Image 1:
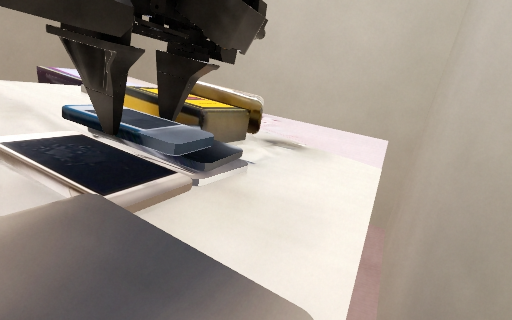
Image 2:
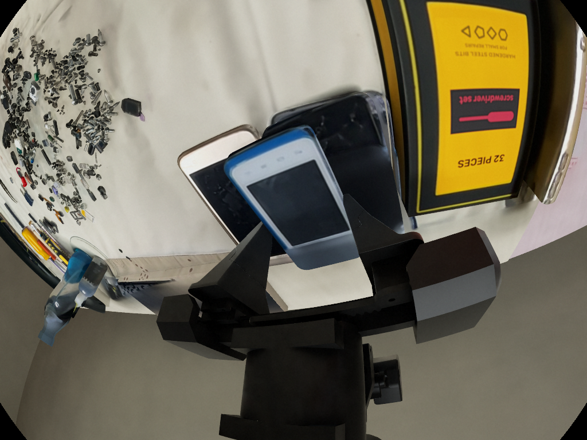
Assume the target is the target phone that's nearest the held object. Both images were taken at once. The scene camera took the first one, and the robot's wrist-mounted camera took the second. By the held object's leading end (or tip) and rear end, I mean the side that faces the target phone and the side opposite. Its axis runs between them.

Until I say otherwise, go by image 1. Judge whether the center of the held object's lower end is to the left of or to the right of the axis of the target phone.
Left
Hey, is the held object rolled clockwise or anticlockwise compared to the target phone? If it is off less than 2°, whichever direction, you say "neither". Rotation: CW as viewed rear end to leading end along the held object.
neither
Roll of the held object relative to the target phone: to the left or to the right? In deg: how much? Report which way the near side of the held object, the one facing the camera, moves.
Right, 1°
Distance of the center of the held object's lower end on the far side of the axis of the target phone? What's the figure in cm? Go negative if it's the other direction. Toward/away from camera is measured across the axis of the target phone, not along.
-2.03
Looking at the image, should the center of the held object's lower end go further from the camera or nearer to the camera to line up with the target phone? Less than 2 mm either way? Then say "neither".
Further
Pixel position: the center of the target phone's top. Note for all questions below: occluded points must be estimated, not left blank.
[167, 135]
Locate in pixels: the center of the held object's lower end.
[138, 131]
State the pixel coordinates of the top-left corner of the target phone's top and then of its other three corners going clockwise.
[82, 122], [142, 117], [246, 148], [206, 163]
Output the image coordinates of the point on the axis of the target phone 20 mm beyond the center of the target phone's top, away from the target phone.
[170, 116]
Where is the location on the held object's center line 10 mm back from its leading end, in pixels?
[139, 120]
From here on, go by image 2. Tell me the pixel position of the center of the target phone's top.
[347, 196]
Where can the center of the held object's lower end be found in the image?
[304, 207]
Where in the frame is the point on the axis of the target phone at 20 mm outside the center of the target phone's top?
[350, 214]
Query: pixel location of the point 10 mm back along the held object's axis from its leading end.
[303, 216]
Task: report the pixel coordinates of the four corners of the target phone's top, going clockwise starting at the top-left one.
[255, 134], [370, 90], [406, 241], [329, 261]
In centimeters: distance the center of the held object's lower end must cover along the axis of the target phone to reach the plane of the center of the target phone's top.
0.61 cm
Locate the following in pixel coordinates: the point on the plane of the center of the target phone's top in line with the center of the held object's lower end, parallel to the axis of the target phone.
[304, 202]
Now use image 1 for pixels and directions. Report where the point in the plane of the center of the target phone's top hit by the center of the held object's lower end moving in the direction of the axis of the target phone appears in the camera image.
[138, 138]
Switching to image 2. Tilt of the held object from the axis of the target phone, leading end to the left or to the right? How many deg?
0°
